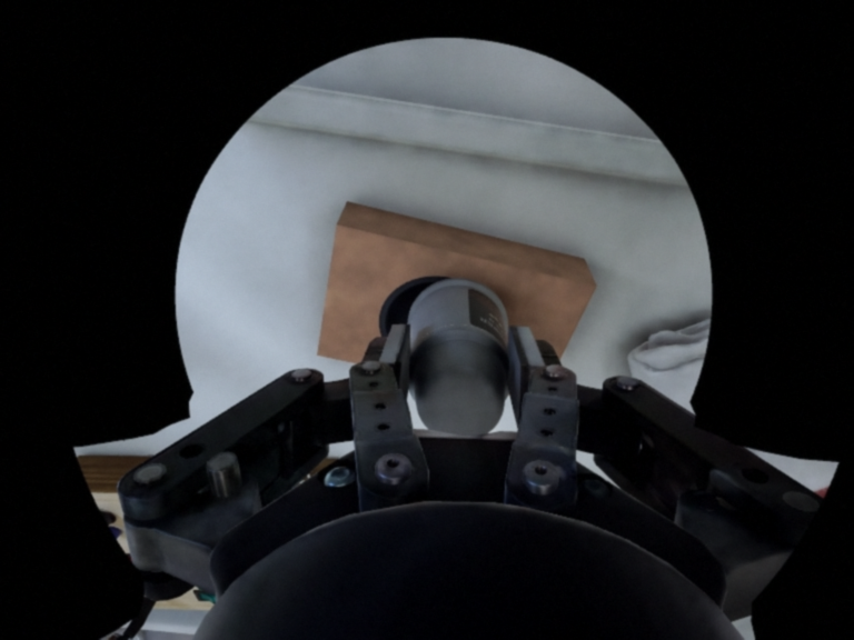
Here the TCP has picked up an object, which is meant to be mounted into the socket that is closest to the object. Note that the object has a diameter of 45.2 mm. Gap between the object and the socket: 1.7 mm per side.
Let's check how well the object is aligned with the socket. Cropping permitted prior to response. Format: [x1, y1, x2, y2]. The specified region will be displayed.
[260, 190, 650, 580]
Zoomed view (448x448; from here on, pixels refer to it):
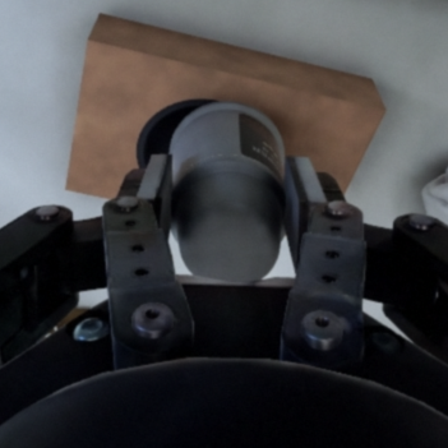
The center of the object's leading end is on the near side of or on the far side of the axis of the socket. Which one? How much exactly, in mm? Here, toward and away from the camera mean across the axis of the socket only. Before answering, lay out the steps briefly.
Leading end at [226, 154], socket at [202, 156]
Gap along the axis ≈ 6.1 mm
Pushed straight in, it lands at [226, 145]
Its miss has a component of 10.9 px to the near side
Scale that way ≈ 2.01 px/mm
Offset = 10.9 / 2.01 = 5.4 mm
So: 5.4 mm to the near side
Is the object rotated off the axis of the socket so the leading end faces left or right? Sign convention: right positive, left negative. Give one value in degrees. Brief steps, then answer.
Leading end at [226, 154]
50 mm back along its center line: [228, 214]
If it were straight, that would be at [227, 242]
The difference has a component of 0.1 px left
At about 3.11 px/mm, that's 0.1 / 3.11 = 0.0 mm
Its tail end leans asin(0.0 / 50) = 0° that way
So: 0
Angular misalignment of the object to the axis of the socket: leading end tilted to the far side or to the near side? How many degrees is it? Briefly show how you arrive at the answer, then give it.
If it were straight, the object would be seen about 35° from end-on
It's seen about 22° from end-on
Its tail end leans 35 - 22 = 13° to the near side, so its leading end points to the far side
So: 13 degrees to the far side
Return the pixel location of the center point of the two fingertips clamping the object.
[228, 182]
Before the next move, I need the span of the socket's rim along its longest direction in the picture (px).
118
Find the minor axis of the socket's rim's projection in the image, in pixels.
96
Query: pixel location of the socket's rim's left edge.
[143, 155]
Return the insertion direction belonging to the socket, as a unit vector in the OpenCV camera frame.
[0.04, -0.57, 0.82]
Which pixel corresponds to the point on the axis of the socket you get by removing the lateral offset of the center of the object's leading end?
[201, 165]
